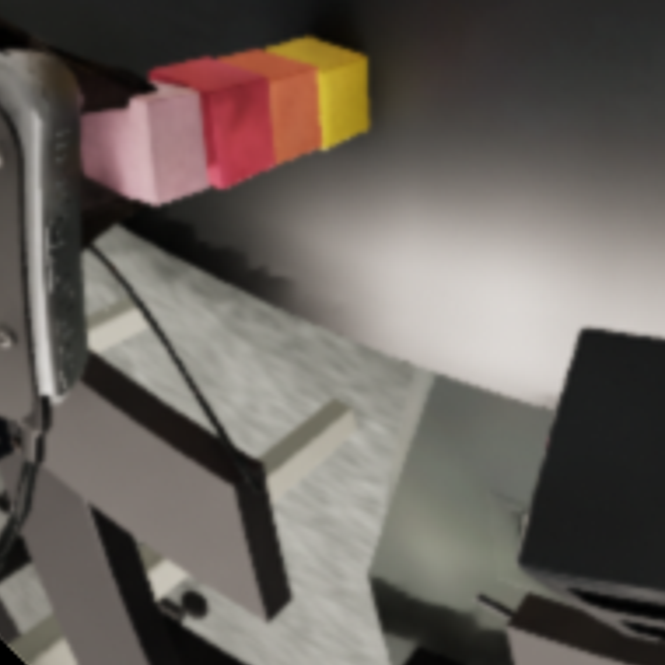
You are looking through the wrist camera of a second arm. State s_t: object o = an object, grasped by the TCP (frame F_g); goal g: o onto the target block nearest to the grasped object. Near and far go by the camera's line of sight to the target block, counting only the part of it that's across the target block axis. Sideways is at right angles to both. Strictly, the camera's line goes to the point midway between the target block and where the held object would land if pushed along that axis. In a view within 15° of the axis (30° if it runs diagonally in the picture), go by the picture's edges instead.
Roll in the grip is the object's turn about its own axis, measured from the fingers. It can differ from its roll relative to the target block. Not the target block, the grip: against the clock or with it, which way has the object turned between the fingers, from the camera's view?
against

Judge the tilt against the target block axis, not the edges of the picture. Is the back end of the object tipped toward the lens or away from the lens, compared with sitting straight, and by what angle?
Toward the lens, 11°

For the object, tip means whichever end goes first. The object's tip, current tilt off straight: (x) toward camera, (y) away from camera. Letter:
y
